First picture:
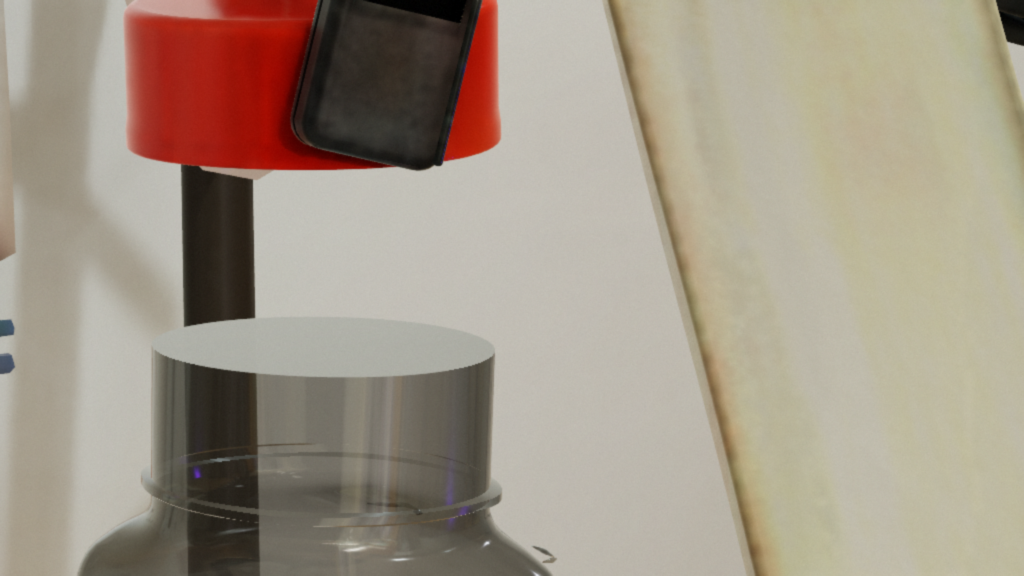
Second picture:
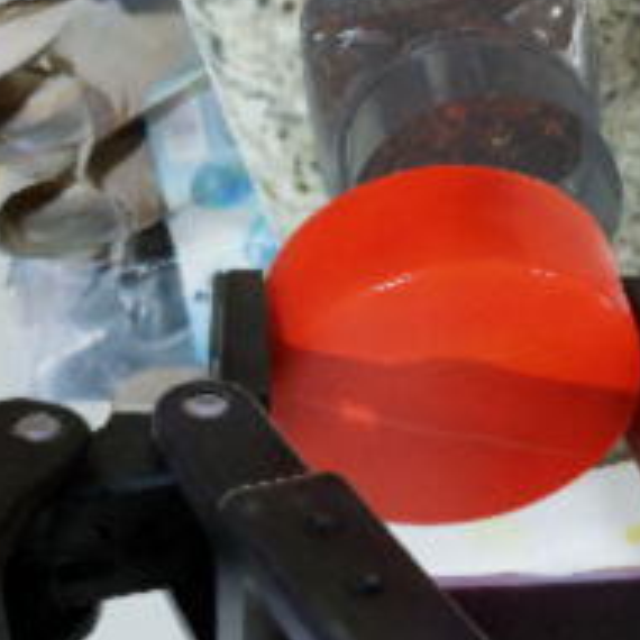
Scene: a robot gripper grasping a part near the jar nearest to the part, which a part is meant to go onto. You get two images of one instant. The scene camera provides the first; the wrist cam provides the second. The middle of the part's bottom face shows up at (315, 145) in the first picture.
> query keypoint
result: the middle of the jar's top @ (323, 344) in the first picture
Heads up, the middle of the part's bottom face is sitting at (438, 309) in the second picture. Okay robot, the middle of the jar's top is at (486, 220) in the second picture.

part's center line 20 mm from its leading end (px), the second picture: (455, 405)

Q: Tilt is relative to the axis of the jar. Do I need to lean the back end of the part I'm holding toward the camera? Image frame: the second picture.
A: Yes.

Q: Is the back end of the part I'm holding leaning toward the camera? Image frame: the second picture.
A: No.

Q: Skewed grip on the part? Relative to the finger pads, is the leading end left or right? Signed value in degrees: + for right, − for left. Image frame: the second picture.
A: 0
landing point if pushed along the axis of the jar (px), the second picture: (419, 208)
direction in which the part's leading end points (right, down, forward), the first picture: [0.03, 0.98, 0.19]
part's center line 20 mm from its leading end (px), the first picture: (309, 11)
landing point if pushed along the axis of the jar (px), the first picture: (312, 330)

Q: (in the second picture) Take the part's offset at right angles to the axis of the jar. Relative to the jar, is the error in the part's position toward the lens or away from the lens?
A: Toward the lens

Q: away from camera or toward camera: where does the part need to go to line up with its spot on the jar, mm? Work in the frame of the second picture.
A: away from camera, 6 mm
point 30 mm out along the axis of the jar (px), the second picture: (515, 330)
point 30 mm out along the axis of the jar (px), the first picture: (326, 141)

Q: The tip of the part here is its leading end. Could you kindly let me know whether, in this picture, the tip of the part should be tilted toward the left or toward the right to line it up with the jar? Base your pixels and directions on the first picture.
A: The tip should be tilted toward the left.

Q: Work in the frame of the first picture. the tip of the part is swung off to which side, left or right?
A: right
